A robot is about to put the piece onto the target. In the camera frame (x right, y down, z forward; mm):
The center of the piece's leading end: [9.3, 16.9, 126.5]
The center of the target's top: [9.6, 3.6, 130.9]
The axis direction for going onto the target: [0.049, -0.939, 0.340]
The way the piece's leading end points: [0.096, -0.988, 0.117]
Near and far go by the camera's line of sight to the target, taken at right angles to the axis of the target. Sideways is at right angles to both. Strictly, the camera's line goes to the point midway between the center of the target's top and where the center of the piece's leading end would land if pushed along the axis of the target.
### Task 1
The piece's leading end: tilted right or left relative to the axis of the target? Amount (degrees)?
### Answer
Right, 4°
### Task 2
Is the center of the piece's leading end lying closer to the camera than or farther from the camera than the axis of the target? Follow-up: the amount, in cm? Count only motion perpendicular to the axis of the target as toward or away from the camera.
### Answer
Farther, 0.04 cm
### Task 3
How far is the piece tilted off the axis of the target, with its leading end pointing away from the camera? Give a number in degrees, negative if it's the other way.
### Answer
-13
